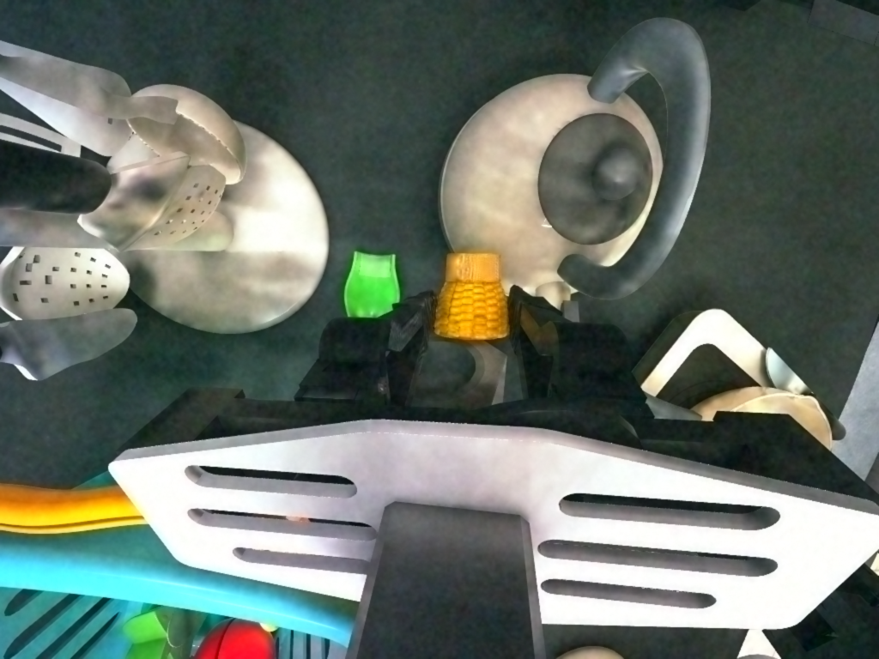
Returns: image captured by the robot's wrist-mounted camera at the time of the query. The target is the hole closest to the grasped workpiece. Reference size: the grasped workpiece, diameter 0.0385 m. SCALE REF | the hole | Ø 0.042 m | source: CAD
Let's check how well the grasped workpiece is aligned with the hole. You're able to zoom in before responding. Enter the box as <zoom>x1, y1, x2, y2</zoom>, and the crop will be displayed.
<zoom>330, 220, 580, 470</zoom>
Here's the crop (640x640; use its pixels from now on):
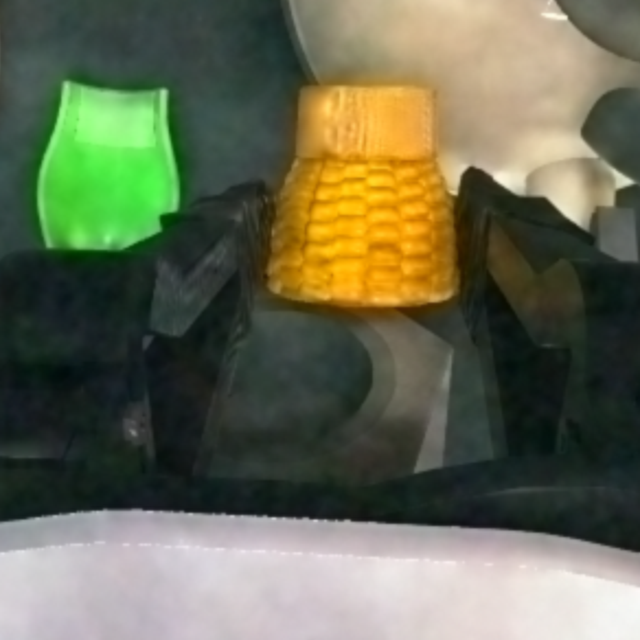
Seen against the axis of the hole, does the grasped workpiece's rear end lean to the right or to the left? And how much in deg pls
Right, 3°
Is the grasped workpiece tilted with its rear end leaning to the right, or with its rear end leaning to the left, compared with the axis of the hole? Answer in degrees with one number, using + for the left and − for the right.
-3
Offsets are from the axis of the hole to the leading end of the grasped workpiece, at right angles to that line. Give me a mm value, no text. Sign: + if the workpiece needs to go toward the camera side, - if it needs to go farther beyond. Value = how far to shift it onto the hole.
-1.7
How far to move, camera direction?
1.7 mm away from the camera.
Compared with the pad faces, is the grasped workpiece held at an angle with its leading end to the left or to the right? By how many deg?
0°
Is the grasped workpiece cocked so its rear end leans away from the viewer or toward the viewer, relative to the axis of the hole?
Away
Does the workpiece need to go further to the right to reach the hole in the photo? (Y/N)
N
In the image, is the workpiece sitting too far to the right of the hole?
Yes
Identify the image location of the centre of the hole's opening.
(277, 371)
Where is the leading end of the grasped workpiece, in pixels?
(361, 289)
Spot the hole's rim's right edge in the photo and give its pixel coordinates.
(373, 368)
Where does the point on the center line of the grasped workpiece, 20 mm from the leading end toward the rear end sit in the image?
(364, 189)
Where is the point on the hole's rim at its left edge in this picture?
(181, 374)
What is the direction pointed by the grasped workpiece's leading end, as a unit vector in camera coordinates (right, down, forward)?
[-0.01, 0.98, 0.19]
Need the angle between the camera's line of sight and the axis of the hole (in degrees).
47°
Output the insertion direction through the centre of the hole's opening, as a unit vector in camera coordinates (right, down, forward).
[0.05, 0.79, 0.61]
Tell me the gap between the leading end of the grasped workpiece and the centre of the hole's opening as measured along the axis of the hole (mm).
23.5 mm
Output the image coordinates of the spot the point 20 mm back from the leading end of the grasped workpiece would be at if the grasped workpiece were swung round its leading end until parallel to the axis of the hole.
(362, 204)
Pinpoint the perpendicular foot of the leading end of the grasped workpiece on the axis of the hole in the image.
(270, 287)
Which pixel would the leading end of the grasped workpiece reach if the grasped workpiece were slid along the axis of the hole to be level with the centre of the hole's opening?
(361, 374)
